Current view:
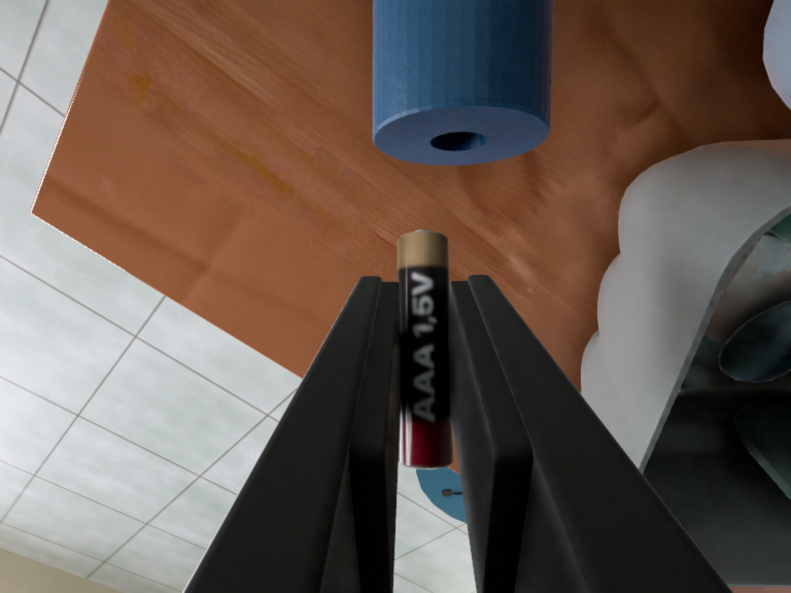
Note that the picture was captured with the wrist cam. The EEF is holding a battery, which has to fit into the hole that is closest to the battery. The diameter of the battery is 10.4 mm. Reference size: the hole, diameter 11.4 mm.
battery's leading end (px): [422, 232]
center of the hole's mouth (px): [458, 142]
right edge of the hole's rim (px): [487, 141]
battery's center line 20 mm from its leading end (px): [423, 330]
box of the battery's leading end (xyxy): [398, 224, 446, 239]
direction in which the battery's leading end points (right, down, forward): [0.00, -0.99, 0.17]
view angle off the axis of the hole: 72 degrees
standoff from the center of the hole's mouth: 18 mm
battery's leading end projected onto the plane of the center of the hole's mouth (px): [423, 141]
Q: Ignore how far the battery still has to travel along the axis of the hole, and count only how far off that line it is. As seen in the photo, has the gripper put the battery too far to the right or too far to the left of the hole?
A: It has put it too far to the left.
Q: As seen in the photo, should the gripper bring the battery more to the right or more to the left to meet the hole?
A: It should bring it more to the right.
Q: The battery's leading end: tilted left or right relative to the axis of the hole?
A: left
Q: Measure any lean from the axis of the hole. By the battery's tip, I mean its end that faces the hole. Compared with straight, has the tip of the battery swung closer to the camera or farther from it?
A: farther
